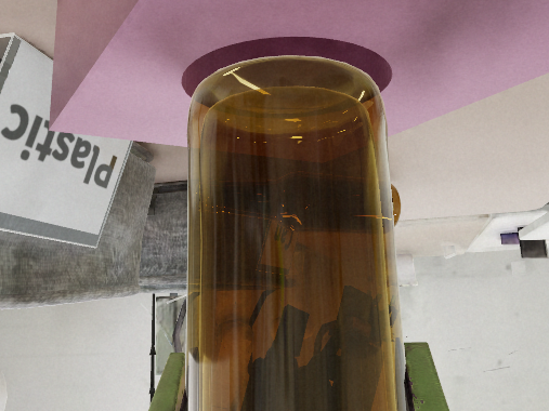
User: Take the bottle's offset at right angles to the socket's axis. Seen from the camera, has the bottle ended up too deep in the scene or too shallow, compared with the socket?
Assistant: Too shallow
